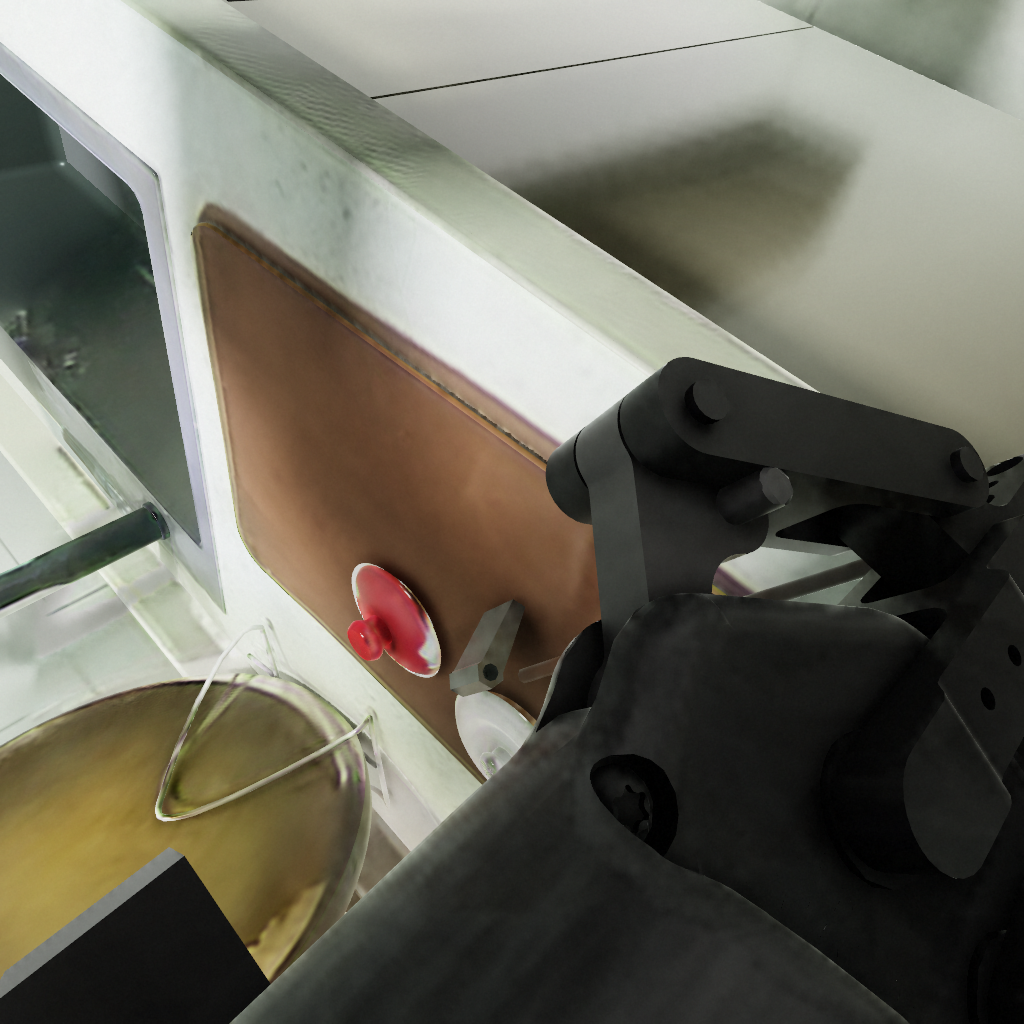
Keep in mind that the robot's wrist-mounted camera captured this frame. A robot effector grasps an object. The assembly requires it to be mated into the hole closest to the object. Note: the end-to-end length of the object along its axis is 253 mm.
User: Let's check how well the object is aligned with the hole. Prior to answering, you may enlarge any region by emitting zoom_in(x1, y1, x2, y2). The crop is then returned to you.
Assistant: zoom_in(460, 630, 560, 730)
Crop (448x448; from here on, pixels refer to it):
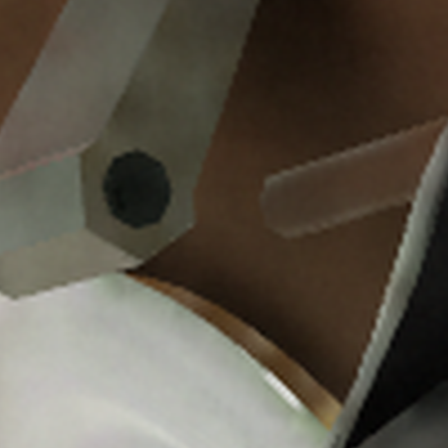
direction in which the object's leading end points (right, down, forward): [-0.48, 0.34, 0.81]
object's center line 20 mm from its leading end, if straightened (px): [387, 176]
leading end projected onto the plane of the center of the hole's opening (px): [195, 231]
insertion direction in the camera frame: [-0.48, 0.32, 0.81]

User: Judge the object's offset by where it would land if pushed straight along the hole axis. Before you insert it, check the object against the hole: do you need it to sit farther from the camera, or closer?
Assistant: Closer
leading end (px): [278, 207]
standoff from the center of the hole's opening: 16.8 mm
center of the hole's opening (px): [137, 189]
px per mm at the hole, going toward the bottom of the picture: 10.2

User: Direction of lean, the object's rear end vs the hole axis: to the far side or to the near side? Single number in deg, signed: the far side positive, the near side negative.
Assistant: 0

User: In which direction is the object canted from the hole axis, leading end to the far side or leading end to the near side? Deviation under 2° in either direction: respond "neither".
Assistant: neither
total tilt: 1°
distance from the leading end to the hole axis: 7.5 mm
